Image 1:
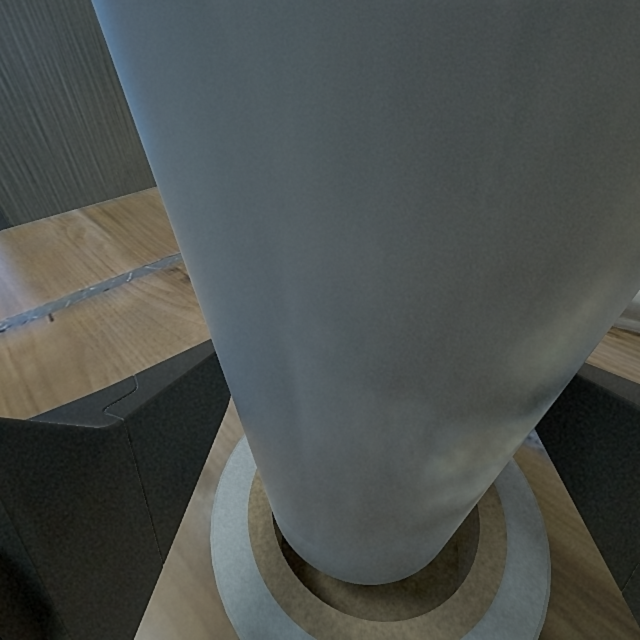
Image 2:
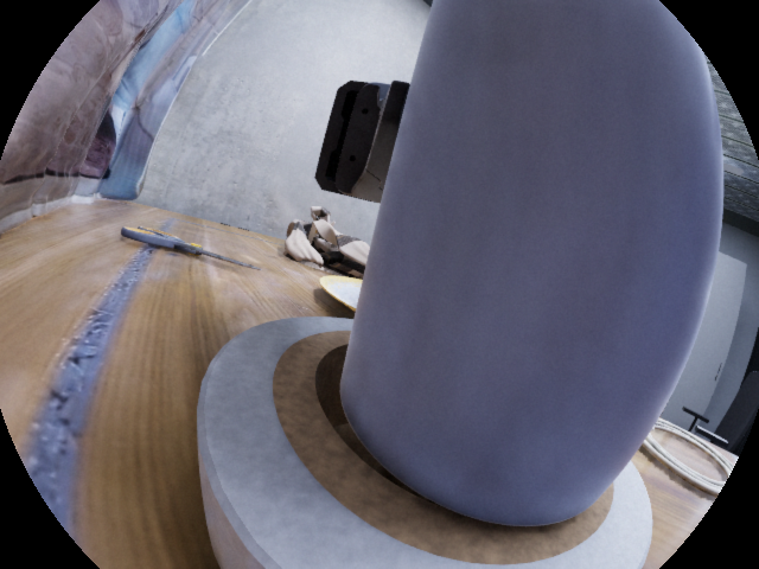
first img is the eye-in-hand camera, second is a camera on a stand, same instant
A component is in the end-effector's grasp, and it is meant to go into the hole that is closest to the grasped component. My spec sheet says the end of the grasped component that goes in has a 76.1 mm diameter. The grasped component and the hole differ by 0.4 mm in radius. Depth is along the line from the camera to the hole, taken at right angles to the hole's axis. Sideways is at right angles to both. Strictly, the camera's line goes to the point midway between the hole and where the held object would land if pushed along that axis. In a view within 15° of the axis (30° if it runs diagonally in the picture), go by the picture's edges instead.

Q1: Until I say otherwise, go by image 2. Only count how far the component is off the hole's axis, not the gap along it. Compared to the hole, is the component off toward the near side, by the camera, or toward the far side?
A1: Toward the near side, 3.8 mm.

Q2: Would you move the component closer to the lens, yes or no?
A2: No

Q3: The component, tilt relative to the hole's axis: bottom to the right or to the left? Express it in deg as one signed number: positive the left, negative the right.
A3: -1
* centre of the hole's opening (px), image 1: [372, 495]
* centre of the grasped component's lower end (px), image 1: [360, 478]
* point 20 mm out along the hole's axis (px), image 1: [376, 467]
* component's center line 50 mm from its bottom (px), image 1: [370, 396]
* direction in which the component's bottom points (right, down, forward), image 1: [0.01, 0.78, 0.63]
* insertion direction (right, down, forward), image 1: [0.03, 0.78, 0.63]
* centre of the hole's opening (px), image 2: [461, 403]
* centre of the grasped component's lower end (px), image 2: [482, 415]
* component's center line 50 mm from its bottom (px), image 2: [552, 218]
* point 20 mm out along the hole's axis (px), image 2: [492, 334]
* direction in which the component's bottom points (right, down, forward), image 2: [-0.29, 0.95, 0.12]
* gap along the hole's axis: 1.0 mm
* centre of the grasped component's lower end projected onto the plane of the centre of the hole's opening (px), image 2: [480, 418]
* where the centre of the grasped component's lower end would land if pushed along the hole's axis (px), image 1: [360, 480]

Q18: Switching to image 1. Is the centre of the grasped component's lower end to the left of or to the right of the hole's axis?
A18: left

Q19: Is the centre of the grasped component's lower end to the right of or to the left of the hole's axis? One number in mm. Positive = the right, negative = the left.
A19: -5.2
